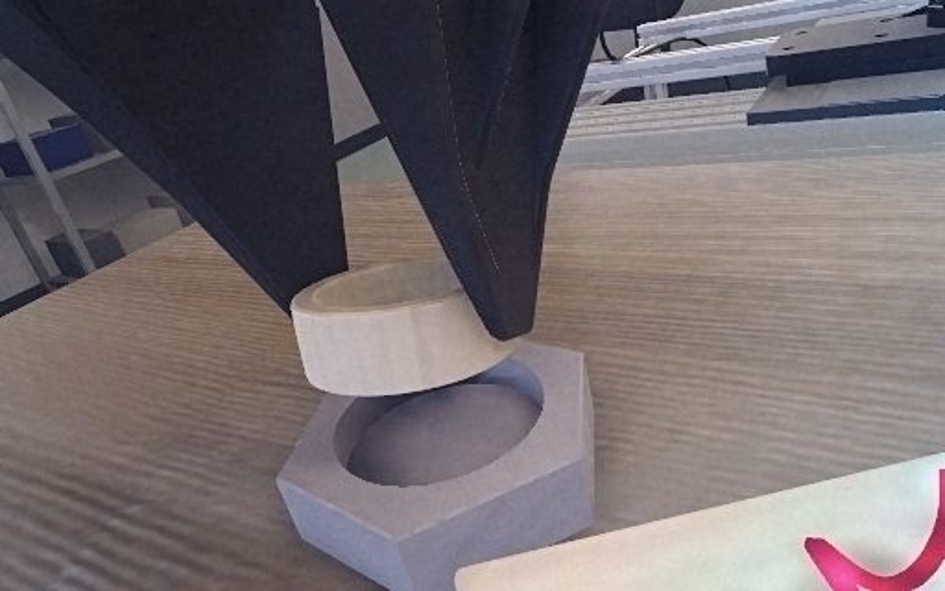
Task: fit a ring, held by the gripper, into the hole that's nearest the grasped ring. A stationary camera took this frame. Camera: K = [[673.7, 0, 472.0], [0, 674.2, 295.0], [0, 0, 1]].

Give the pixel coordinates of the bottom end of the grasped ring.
[413, 351]
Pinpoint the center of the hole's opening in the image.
[437, 410]
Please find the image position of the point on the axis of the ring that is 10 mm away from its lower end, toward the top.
[405, 303]
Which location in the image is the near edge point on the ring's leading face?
[427, 390]
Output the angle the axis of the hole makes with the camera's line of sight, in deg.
57°
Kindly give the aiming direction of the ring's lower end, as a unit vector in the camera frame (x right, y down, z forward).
[0.15, 0.95, 0.26]
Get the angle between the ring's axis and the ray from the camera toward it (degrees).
71°
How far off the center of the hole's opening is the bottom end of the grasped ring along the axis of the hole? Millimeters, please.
16 mm
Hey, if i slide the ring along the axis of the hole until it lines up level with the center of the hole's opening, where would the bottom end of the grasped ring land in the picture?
[434, 417]
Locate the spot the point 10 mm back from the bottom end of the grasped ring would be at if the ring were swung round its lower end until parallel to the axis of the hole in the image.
[400, 307]
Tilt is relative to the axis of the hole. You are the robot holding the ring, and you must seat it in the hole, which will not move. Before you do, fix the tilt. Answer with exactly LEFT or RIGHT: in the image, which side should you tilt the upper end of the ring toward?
LEFT
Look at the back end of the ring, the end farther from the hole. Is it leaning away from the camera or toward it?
Away
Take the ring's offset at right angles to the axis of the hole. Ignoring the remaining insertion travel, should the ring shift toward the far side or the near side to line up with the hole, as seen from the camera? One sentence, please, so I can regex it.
It should shift toward the far side.
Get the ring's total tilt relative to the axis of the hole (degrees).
11°
